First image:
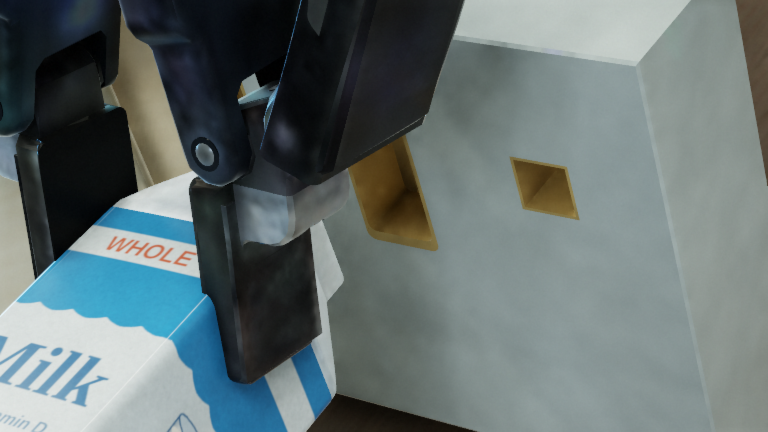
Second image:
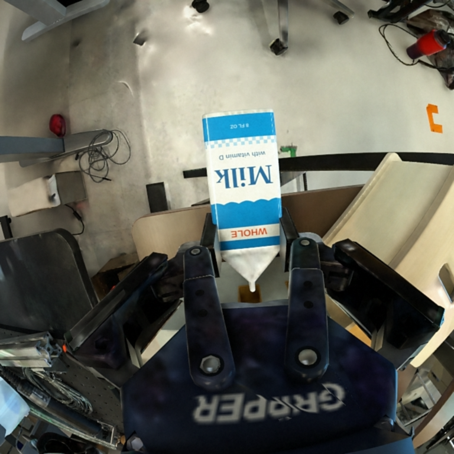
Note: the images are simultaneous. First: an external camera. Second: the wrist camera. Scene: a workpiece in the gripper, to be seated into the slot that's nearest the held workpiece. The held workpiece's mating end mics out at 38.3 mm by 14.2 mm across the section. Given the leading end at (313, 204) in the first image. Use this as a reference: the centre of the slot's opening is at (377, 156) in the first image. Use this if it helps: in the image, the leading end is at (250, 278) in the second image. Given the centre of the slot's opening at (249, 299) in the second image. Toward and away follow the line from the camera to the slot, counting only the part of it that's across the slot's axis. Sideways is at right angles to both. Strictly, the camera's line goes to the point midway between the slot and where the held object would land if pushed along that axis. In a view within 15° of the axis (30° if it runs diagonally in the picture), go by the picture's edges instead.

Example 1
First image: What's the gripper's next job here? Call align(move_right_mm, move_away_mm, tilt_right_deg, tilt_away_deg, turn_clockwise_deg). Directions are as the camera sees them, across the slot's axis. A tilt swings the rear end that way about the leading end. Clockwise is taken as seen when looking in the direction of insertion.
align(2.8, 0.1, 0, -1, 2)
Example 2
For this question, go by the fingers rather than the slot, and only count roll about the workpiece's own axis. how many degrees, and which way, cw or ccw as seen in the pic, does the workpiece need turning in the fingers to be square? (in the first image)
2° cw
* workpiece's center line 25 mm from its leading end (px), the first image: (235, 288)
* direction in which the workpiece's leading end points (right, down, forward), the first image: [0.54, -0.61, 0.57]
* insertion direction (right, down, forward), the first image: [0.54, -0.60, 0.59]
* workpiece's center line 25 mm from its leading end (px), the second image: (247, 244)
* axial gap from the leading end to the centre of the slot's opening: 18.8 mm
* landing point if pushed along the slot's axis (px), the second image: (252, 301)
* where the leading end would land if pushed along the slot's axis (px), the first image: (367, 146)
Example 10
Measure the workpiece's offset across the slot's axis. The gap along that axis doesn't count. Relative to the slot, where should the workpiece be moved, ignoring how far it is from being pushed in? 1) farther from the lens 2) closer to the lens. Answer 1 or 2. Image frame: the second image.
1
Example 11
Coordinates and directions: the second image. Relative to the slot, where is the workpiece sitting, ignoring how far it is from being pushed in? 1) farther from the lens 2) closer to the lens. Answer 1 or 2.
2
